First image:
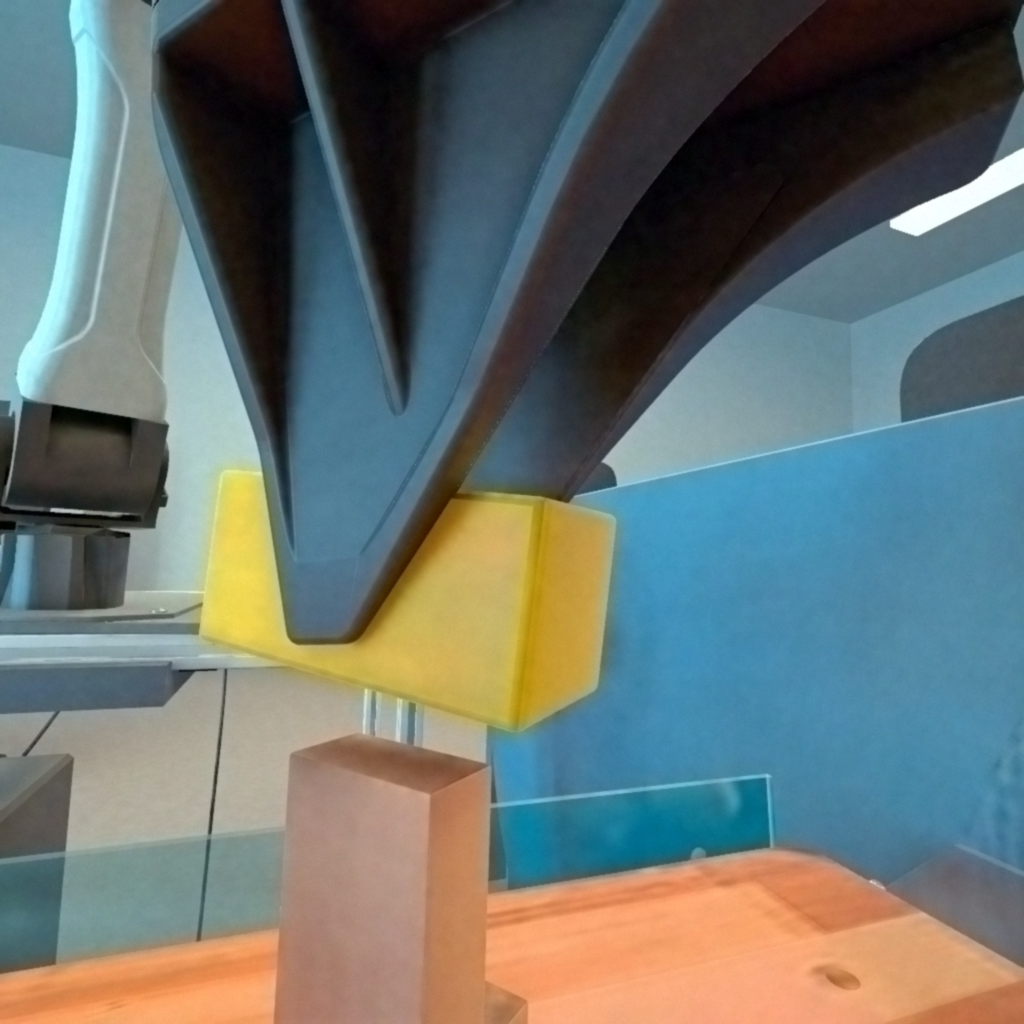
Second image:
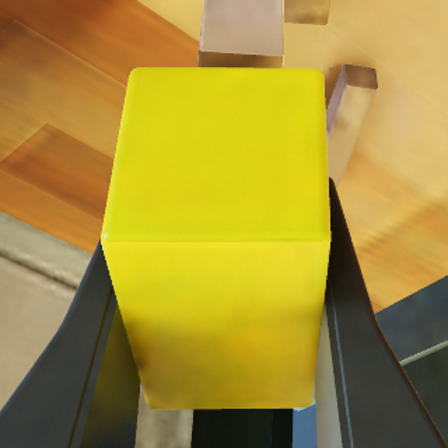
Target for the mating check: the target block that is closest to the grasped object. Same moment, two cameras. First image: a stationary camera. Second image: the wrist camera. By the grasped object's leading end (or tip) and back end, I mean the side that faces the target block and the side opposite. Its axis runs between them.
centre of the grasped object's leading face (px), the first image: (394, 665)
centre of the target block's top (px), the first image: (391, 757)
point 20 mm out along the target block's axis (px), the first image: (396, 630)
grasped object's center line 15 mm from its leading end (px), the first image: (406, 573)
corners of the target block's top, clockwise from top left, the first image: (289, 752), (359, 730), (495, 762), (434, 793)
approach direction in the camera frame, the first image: [-0.03, 1.00, -0.09]
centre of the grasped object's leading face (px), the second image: (232, 174)
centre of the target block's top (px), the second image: (237, 111)
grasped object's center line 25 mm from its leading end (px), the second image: (225, 318)
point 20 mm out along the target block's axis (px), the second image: (233, 201)
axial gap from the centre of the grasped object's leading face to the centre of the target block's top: 14.3 mm
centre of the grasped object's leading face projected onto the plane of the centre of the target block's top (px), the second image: (236, 112)
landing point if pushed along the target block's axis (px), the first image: (390, 757)
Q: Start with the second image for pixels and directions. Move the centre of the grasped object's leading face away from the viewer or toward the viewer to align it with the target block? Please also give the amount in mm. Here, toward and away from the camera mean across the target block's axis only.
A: toward, 0.1 mm
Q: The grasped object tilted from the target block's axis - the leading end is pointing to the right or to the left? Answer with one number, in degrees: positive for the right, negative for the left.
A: 0
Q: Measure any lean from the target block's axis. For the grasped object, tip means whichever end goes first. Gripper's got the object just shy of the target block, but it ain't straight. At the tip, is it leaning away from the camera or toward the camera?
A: Toward
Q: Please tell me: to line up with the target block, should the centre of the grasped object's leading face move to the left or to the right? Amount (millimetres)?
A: right, 0.3 mm
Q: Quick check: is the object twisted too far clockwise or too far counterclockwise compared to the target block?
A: counterclockwise
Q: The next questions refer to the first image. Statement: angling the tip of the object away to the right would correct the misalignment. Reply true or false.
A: true
